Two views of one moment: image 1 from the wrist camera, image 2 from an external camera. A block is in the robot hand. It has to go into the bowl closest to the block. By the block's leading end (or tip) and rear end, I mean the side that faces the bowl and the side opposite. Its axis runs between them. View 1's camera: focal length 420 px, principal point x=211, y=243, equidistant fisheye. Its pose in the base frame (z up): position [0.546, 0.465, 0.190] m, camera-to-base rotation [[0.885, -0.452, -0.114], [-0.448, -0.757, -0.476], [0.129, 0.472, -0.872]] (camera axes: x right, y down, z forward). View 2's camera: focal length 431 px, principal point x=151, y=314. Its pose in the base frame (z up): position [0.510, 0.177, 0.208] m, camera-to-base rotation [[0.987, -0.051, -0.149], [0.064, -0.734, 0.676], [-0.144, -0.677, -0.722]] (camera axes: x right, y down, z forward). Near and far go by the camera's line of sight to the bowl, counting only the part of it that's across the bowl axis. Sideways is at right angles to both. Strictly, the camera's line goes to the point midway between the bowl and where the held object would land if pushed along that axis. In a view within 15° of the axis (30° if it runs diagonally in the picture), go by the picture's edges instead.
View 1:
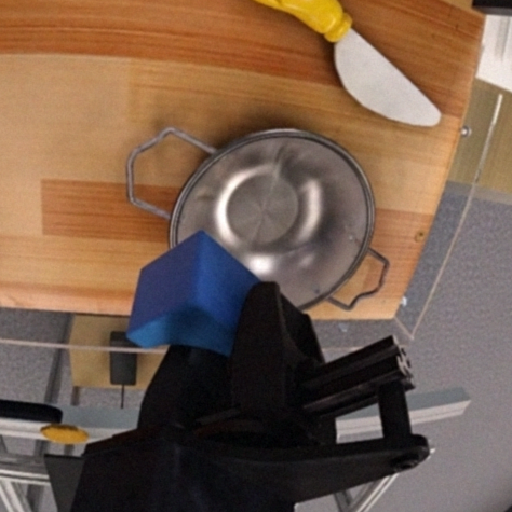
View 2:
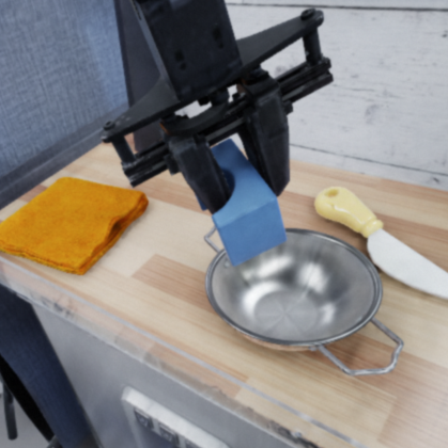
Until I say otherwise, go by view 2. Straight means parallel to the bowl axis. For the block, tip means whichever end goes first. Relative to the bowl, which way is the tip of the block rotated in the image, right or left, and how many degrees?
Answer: Right, 14 degrees

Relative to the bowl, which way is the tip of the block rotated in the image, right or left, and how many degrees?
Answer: Right, 14 degrees

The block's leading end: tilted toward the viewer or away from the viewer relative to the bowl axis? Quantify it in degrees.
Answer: away, 10°

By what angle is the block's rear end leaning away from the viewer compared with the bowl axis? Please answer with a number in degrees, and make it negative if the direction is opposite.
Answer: -10

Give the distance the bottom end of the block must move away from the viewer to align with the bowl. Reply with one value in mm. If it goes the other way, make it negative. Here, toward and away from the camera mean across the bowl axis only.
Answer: -6.1

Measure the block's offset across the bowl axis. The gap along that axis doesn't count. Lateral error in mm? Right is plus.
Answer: -29.2 mm

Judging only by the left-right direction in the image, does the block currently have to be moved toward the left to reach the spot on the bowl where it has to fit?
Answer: No
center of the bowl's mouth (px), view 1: x=278, y=236
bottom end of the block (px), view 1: x=226, y=294
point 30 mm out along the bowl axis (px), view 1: x=299, y=271
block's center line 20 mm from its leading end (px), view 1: x=224, y=339
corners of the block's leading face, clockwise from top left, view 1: x=138, y=268, x=201, y=226, x=304, y=316, x=244, y=344
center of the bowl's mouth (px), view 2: x=289, y=279
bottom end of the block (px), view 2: x=239, y=220
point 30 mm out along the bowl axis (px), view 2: x=294, y=238
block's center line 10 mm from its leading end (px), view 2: x=234, y=207
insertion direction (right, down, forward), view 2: [0.14, 0.68, 0.72]
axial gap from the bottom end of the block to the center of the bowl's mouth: 36.5 mm
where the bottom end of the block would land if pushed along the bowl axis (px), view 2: x=239, y=271
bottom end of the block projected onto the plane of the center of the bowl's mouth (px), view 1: x=213, y=247

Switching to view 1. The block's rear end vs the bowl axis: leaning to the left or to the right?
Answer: left
